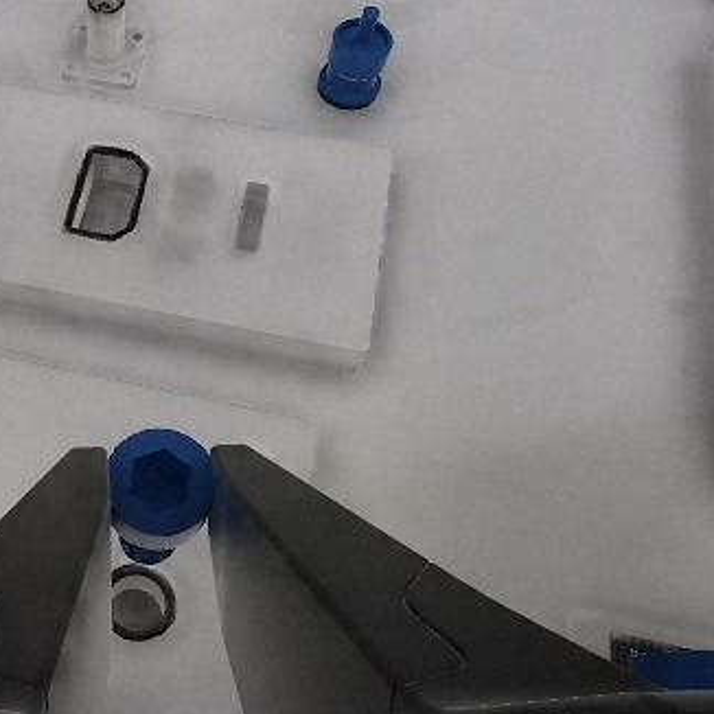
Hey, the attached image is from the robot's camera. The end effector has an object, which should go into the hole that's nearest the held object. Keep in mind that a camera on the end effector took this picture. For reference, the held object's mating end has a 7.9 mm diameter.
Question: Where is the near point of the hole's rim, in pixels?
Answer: [132, 630]
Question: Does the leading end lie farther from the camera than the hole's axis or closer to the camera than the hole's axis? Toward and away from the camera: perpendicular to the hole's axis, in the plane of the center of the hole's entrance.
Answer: farther
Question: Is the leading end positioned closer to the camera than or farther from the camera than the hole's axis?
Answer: farther
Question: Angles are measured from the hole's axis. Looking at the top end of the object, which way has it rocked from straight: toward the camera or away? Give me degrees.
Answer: Toward the camera, 6°
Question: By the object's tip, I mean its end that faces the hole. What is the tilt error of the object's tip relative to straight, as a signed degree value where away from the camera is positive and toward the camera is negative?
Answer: +6°
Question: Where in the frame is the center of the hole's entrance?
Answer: [136, 602]
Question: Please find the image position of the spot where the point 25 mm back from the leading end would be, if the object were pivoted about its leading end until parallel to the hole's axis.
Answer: [159, 465]
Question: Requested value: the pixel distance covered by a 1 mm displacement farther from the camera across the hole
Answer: 6.1
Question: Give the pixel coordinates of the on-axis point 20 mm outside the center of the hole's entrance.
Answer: [142, 565]
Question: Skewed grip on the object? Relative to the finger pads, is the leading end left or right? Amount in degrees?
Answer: 0 deg
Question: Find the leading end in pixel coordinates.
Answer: [148, 536]
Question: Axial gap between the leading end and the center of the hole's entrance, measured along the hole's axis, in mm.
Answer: Unclear when looking along the axis: probably 17 to 34 mm. A look from the side would settle it.
